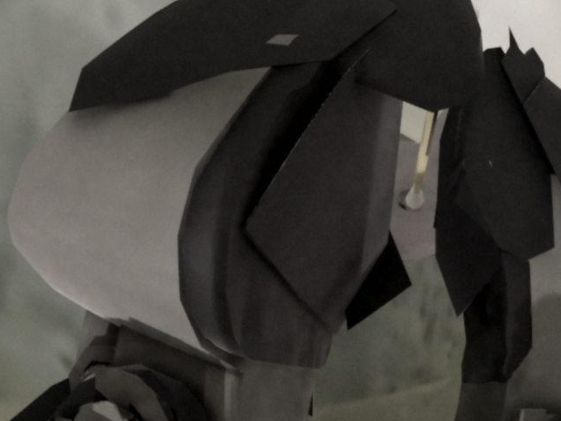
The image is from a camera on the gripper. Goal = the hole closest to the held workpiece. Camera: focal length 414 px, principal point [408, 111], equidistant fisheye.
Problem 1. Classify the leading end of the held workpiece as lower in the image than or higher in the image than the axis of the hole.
Lower
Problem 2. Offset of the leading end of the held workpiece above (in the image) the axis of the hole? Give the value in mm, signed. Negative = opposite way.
-4.8
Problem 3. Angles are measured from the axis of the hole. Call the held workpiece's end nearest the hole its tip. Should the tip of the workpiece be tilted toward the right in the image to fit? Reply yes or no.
no
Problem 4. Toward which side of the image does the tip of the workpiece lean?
Right
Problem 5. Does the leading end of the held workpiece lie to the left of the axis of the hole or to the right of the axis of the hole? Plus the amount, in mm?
Left, 1.2 mm
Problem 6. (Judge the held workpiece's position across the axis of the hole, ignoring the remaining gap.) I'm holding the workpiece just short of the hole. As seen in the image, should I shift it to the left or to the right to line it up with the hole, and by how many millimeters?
To the right, 1.2 mm
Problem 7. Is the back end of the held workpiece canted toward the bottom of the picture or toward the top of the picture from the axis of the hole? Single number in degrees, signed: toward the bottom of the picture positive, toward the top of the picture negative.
-10
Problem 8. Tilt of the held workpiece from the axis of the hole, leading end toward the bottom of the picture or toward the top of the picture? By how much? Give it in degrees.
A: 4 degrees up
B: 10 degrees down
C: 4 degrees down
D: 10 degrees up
B
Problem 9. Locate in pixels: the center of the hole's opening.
[407, 199]
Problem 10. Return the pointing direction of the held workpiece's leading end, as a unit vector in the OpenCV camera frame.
[-0.06, 0.52, 0.85]
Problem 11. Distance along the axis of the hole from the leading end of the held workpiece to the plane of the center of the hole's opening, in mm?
Can't tell exactly from nearly end-on: probably 17 to 31 mm. A look from the side would settle it.
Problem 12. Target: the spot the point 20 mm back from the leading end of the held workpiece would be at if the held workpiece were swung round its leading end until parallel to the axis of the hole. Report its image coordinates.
[426, 193]
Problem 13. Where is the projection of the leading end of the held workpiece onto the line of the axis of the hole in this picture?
[417, 189]
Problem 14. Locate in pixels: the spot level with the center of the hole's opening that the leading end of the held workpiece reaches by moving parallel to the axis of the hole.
[404, 214]
